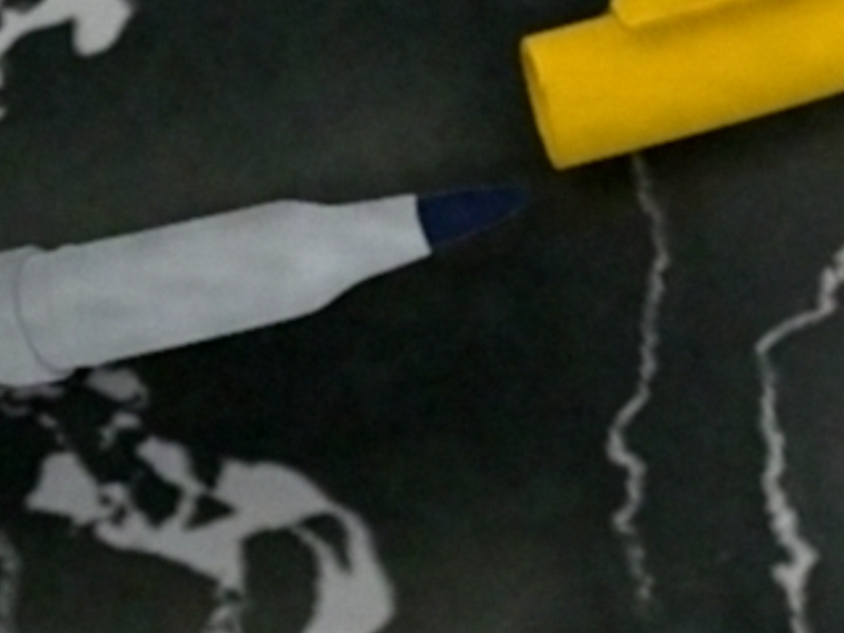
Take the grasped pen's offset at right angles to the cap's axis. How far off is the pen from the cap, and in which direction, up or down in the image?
6.3 mm down

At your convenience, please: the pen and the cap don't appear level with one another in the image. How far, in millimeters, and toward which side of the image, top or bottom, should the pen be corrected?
Toward the top, 6.3 mm

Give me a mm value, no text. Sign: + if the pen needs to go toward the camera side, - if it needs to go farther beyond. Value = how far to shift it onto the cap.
-11.6

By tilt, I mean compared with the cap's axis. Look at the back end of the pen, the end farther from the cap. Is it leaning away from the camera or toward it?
Away

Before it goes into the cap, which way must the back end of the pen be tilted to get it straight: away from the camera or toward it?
The back end must be tilted 4° toward the camera.
